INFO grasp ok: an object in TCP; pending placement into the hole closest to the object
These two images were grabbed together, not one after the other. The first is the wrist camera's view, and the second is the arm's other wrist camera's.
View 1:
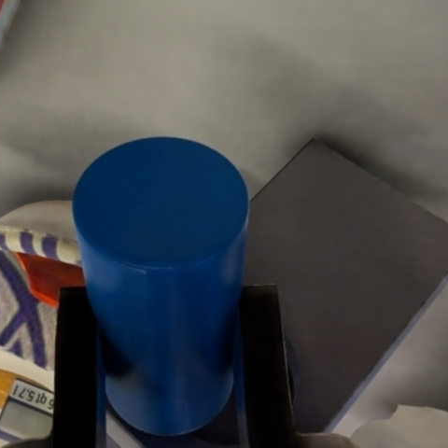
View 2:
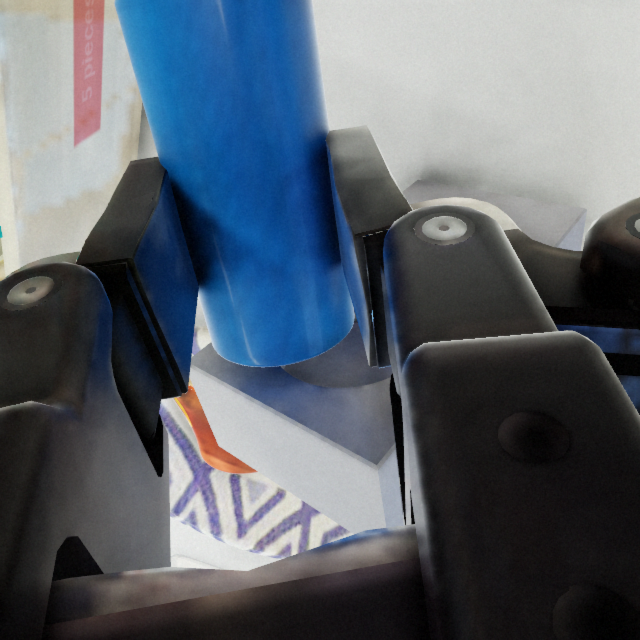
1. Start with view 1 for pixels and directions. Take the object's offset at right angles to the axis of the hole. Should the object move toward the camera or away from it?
away
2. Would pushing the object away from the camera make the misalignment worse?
No
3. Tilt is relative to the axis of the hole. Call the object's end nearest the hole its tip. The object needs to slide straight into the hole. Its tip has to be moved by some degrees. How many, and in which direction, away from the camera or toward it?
9 degrees, away from the camera.
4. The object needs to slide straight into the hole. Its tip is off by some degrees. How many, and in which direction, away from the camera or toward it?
9 degrees, toward the camera.
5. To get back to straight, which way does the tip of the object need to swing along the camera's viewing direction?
Away from the camera
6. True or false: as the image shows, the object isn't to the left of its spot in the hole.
False
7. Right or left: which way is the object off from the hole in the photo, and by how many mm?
Left, 13.1 mm
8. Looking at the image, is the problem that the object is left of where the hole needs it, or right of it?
It's left of it.
